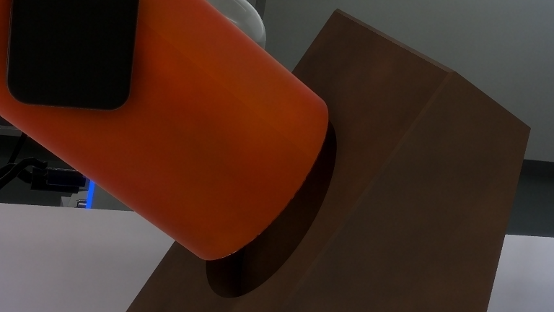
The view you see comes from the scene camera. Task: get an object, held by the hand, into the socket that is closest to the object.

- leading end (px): (259,176)
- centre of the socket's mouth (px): (267,202)
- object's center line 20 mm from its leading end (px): (192,124)
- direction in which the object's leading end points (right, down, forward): [0.73, 0.58, 0.37]
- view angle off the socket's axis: 65°
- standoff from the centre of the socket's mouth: 4.3 mm
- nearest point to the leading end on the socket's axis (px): (252,193)
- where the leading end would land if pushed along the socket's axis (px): (274,185)
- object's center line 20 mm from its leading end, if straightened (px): (187,133)
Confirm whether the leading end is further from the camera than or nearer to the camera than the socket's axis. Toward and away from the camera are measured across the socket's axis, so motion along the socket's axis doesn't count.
further
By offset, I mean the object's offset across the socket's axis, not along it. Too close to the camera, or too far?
Too far.
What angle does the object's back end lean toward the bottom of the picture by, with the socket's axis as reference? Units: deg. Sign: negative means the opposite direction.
-6
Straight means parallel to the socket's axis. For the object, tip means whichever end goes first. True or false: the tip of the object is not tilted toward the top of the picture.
True
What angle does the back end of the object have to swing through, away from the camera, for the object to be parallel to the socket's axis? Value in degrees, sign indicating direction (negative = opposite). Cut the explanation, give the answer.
-2
